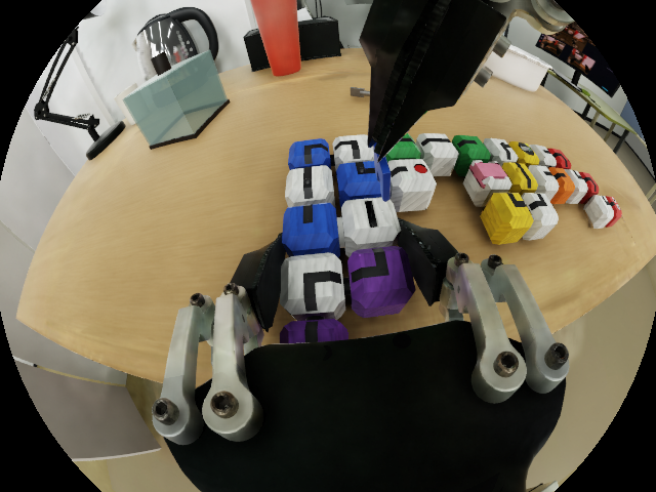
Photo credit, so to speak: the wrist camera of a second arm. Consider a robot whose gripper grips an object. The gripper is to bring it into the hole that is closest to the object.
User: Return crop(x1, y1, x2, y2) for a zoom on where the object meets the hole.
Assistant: crop(320, 130, 430, 240)
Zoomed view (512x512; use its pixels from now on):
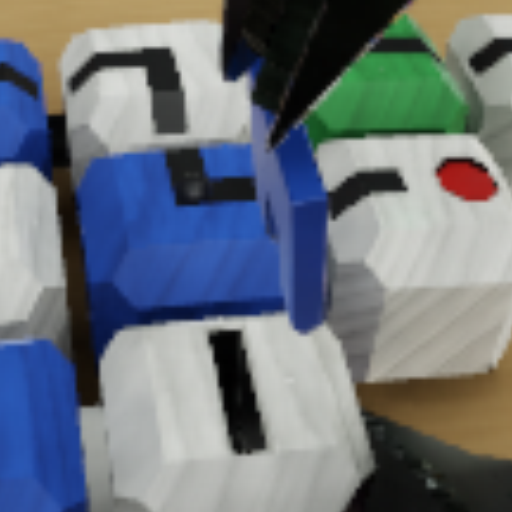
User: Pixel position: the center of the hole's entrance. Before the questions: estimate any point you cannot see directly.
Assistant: (237, 385)
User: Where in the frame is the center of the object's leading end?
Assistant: (288, 272)
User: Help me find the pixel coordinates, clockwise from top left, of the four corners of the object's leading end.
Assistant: (261, 212), (281, 208), (317, 337), (295, 341)
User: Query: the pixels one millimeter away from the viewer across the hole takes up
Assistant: 7.2
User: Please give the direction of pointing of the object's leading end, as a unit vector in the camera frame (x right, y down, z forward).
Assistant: [0.21, 0.31, 0.93]
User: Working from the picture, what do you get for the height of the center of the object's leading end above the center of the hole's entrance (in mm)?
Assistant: 17.0
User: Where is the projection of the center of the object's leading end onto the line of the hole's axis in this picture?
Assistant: (246, 274)
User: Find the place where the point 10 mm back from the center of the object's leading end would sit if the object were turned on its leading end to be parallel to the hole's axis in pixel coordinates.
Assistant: (297, 194)
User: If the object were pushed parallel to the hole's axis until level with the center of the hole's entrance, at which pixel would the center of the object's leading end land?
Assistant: (274, 383)
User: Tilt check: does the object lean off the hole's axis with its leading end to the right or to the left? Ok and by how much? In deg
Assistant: 4.3° right
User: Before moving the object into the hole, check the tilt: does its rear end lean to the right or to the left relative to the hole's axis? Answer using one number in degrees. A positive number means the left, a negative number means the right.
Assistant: 4.3
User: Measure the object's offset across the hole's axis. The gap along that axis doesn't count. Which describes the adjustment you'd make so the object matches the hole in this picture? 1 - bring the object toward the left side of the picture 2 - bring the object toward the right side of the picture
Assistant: 1
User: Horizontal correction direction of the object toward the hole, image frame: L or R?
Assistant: L
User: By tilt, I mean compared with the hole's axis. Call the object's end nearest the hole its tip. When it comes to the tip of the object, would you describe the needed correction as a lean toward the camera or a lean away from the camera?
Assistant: Toward
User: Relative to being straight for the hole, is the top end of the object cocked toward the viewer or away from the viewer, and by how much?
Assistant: Toward the viewer, 13.1°
